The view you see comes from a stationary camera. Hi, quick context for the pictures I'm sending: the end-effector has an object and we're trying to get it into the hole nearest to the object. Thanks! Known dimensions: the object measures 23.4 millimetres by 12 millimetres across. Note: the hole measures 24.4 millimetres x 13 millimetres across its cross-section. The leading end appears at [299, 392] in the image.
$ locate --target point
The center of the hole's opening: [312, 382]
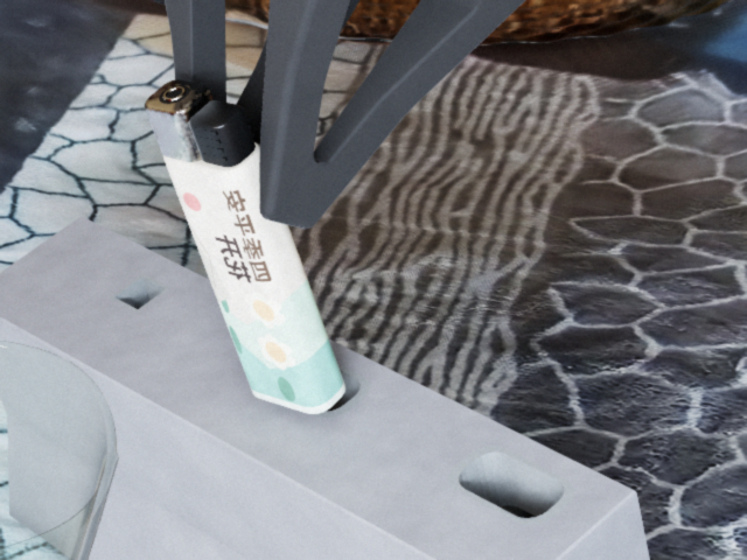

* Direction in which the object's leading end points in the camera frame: [0.26, 0.78, 0.56]

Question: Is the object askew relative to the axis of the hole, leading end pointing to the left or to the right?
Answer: Right

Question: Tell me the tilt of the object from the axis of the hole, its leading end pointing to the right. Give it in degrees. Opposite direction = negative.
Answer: 3

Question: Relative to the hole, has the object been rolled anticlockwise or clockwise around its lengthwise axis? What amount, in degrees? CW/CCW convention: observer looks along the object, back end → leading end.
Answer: Anticlockwise, 7 degrees

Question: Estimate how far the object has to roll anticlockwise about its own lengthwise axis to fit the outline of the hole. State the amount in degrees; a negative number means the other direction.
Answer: -7

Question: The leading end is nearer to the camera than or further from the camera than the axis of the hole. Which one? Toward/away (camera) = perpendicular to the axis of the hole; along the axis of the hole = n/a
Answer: Nearer

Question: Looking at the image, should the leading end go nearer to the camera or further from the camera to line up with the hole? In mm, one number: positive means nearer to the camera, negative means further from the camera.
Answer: -4.4

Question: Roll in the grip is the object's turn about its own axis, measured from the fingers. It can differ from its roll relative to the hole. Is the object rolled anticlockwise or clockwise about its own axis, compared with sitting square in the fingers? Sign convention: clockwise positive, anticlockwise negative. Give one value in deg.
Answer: -7
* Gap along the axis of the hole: 1.8 mm

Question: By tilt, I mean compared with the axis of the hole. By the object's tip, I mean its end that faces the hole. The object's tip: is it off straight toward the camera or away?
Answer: Toward, by 2°.

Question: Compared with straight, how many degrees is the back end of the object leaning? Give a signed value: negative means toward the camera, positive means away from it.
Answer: +2°
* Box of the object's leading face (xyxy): [253, 368, 346, 416]
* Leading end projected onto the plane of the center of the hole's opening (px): [301, 398]
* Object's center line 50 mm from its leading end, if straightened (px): [247, 216]

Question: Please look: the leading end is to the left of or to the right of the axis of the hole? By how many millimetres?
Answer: Left, 3.4 mm

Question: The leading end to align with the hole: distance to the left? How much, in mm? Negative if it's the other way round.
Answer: -3.4
